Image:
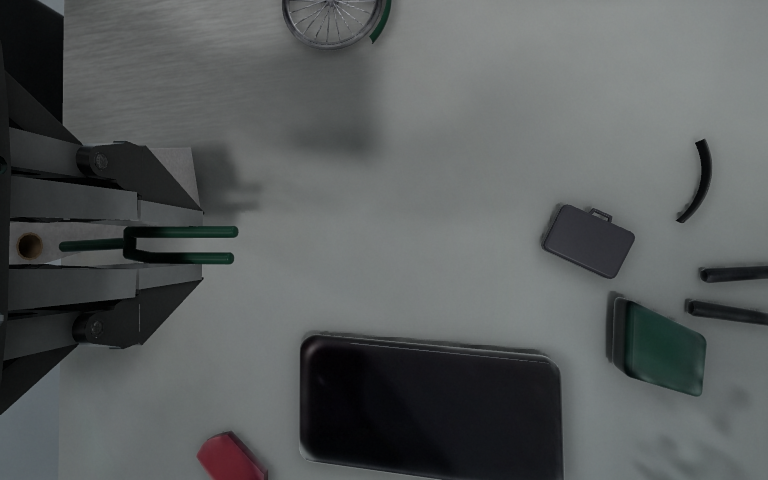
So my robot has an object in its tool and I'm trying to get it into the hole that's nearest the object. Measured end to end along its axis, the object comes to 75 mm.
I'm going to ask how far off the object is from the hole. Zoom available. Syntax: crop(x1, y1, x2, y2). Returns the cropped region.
crop(0, 150, 140, 290)
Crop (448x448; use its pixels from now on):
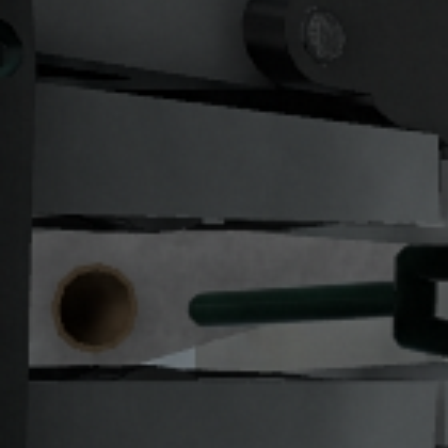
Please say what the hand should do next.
Shift the object 1.6 mm toward the camera. Then push it straight in.
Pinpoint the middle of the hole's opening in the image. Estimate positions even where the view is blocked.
[96, 308]
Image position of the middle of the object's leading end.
[199, 309]
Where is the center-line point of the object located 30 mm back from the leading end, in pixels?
[411, 308]
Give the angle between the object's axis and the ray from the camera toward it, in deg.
41.6°
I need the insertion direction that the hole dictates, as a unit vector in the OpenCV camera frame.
[-0.99, 0.01, 0.14]
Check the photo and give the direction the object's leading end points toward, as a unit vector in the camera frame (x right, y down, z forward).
[-0.99, 0.01, 0.16]
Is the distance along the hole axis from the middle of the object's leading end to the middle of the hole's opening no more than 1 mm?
no
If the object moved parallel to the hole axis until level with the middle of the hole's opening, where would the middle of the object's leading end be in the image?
[108, 310]
